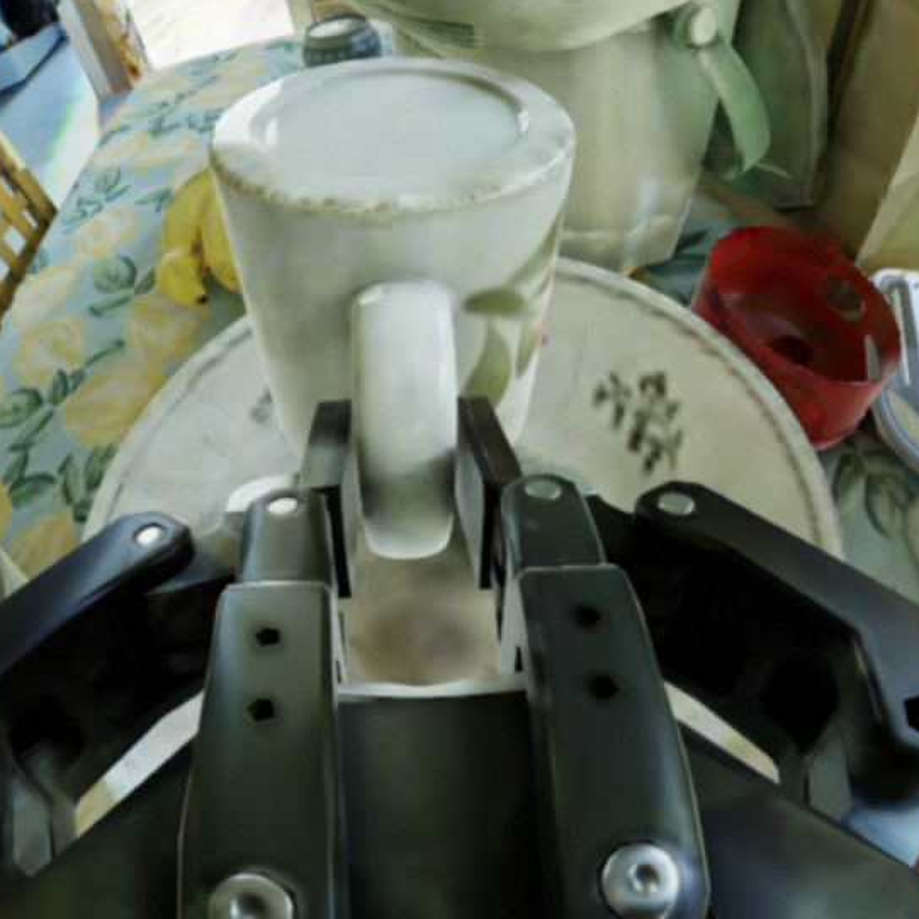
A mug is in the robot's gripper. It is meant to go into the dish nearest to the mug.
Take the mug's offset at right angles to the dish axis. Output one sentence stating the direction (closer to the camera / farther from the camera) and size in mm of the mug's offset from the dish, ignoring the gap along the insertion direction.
The mug is 34 mm farther from the camera.
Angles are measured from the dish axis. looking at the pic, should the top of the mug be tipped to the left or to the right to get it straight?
left
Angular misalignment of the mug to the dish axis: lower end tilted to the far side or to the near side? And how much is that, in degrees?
3° to the near side
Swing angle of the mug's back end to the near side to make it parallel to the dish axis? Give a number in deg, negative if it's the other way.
3
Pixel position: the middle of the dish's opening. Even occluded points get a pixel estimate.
[451, 542]
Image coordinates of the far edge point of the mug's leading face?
[384, 308]
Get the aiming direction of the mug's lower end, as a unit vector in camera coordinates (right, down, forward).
[0.04, 0.60, 0.80]
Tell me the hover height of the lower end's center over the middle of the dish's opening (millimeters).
55
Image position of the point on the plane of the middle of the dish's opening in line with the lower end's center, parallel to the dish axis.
[420, 470]
